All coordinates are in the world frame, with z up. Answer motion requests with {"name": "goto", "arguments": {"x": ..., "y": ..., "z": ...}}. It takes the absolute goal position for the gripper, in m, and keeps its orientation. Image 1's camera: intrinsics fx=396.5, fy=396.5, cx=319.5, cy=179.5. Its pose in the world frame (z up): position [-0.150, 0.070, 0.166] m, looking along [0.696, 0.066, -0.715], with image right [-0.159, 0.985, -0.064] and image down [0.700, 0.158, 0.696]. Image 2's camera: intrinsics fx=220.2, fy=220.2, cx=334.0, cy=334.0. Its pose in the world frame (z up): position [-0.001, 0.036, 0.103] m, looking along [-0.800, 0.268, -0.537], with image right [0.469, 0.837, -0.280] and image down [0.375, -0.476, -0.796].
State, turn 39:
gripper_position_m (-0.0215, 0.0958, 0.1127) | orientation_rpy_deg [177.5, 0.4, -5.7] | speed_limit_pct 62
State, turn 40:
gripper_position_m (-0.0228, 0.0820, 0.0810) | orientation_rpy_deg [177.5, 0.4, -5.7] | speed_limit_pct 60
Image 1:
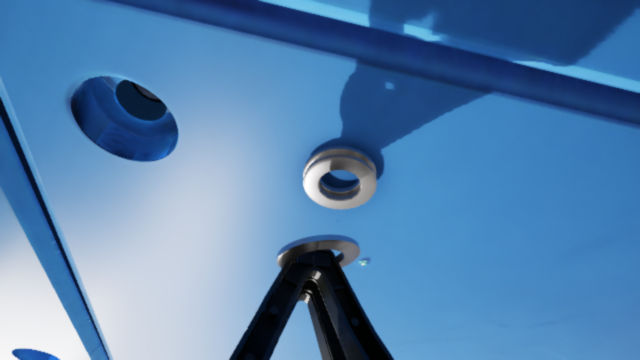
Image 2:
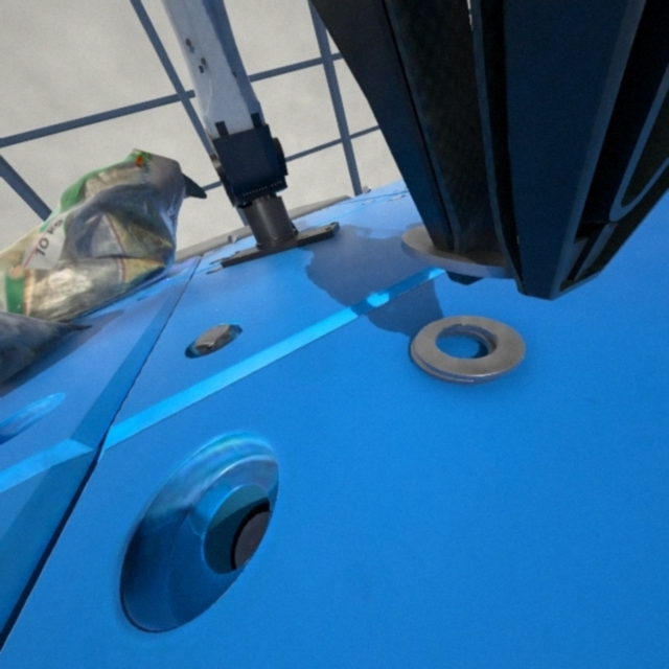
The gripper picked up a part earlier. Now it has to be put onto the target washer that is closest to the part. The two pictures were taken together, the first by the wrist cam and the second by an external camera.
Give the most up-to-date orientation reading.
[177.5, 0.4, -5.7]
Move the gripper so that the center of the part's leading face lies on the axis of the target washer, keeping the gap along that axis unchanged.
{"name": "goto", "arguments": {"x": -0.0272, "y": 0.0881, "z": 0.0810}}
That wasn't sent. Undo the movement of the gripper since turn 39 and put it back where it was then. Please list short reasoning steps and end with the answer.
Now at (-0.0228, 0.0820, 0.0810)
Move by (0.0013, 0.0138, 0.0317)
x: -0.0228 + 0.0013 = -0.0215
y: 0.0820 + 0.0138 = 0.0958
z: 0.0810 + 0.0317 = 0.1127
So: {"name": "goto", "arguments": {"x": -0.0215, "y": 0.0958, "z": 0.1127}}
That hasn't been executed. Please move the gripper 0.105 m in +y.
{"name": "goto", "arguments": {"x": -0.0228, "y": 0.1870, "z": 0.0810}}
